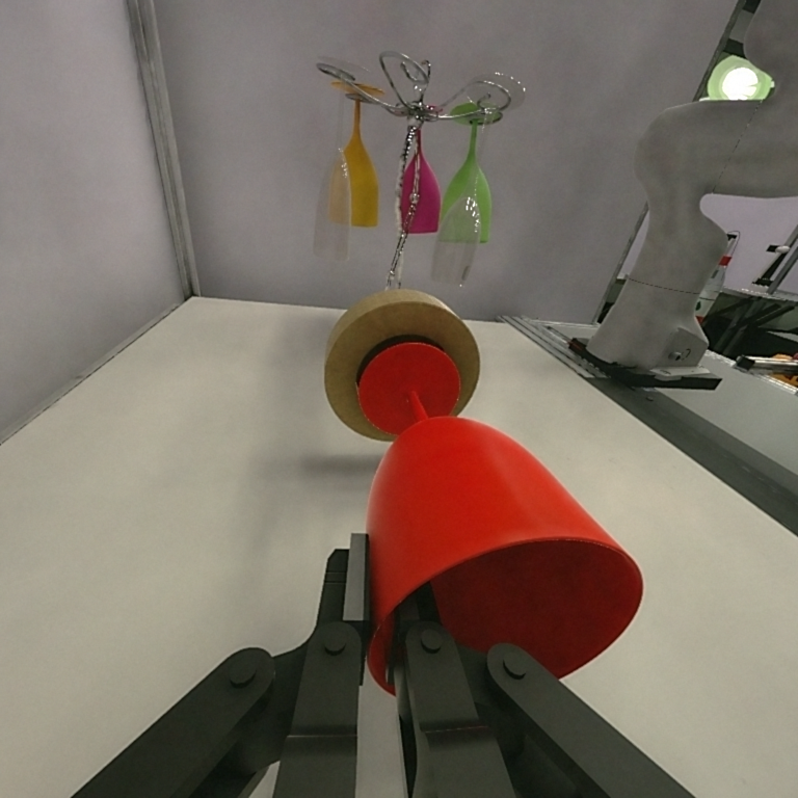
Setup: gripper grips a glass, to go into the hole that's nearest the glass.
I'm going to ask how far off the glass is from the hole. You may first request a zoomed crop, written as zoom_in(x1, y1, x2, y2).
zoom_in(210, 170, 680, 640)
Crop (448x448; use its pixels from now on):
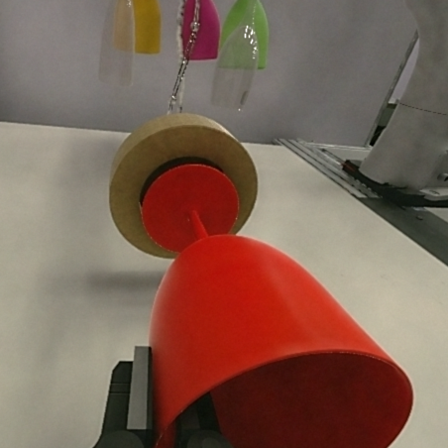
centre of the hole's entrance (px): (186, 200)

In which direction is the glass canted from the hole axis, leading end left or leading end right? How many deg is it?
0°

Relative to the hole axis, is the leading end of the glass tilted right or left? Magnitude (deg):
0°

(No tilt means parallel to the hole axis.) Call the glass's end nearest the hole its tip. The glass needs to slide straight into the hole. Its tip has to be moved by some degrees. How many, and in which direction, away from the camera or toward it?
5 degrees, toward the camera.

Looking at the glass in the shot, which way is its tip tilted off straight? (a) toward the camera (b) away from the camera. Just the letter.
b
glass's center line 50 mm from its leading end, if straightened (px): (206, 250)
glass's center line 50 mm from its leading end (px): (204, 245)
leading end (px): (190, 211)
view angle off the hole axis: 31°
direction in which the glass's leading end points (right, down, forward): [-0.15, -0.45, 0.88]
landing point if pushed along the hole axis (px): (186, 200)
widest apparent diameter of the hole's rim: 94 px
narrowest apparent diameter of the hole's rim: 80 px
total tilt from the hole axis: 5°
